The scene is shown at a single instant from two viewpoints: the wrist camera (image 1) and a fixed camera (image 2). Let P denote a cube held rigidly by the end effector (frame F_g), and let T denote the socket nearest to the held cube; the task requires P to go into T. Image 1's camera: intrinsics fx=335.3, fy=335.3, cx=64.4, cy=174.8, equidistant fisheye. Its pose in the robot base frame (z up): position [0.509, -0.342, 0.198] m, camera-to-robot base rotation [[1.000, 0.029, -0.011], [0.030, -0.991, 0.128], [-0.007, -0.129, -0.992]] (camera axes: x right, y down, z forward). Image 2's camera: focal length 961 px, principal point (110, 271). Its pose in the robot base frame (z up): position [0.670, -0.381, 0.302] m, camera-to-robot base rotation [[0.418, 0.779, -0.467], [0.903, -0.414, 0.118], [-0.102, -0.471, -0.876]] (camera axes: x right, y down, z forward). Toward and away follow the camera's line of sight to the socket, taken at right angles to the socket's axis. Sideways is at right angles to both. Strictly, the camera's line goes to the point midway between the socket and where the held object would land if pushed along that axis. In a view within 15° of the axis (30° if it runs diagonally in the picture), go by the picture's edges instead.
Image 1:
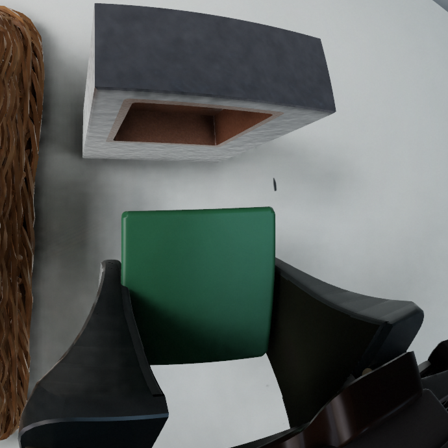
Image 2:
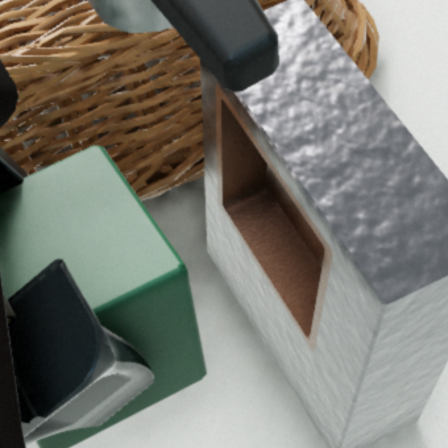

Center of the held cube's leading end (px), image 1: (187, 210)
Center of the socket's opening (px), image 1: (184, 128)
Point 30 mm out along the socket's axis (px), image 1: (186, 204)
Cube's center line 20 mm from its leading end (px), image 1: (187, 264)
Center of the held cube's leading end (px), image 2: (156, 260)
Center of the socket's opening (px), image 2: (266, 223)
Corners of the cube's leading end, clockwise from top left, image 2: (100, 139), (189, 267), (210, 377), (130, 256)
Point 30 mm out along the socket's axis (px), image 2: (168, 269)
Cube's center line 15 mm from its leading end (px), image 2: (105, 285)
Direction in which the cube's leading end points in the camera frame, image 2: [0.89, -0.44, 0.13]
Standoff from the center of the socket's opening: 33 mm
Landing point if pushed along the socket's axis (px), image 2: (265, 210)
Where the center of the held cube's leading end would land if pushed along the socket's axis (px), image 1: (185, 124)
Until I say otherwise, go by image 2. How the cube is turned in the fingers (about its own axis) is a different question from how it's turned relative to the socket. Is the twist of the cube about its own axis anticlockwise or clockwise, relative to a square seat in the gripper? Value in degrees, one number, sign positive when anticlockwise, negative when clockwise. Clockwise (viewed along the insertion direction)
10
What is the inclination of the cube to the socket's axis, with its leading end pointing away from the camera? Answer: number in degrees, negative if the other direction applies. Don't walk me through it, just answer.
1
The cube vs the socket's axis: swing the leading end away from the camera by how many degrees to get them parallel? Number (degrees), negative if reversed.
-1
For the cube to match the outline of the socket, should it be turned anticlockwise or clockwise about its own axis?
Clockwise
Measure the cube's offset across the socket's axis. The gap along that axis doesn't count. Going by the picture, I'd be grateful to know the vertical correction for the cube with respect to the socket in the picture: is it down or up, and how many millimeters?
Down, 3 mm
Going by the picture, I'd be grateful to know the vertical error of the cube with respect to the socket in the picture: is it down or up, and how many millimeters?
Up, 3 mm
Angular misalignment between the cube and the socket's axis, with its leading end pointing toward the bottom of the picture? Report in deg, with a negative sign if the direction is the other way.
-1
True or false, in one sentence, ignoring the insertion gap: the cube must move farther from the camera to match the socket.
True, it must move farther from the camera.
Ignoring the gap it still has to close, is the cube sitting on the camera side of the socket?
Yes
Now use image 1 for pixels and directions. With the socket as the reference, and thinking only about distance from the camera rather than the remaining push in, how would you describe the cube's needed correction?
Further from the camera
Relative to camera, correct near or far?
Far
